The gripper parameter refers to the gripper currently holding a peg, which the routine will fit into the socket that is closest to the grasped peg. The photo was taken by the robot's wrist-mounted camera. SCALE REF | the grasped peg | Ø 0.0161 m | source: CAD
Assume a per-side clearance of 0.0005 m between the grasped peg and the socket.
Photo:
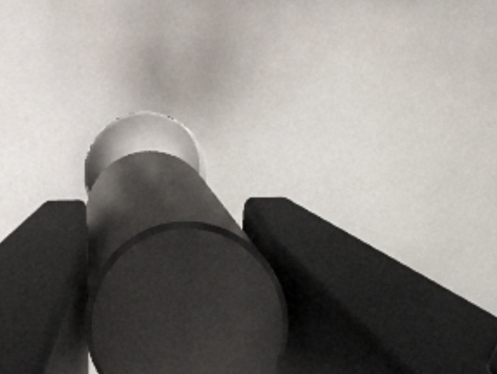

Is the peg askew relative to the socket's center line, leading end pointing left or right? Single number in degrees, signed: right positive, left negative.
1

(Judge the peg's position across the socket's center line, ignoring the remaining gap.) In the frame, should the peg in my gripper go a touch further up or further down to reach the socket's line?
up

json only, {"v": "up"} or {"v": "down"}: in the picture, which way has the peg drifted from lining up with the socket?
{"v": "down"}

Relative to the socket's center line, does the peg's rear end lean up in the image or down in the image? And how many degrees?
0 degrees

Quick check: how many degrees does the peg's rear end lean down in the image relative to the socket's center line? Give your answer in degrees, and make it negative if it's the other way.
0
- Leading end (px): [149, 214]
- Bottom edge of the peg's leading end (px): [149, 280]
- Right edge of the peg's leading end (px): [213, 214]
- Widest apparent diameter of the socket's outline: 123 px
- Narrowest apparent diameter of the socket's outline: 120 px
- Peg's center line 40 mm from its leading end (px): [177, 295]
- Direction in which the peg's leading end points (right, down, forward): [-0.01, 0.06, 1.00]

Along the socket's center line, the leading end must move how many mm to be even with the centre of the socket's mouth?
Can't tell exactly from nearly end-on: roughly 10 to 26 mm. A look from the side would help.
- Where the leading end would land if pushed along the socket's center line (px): [140, 194]
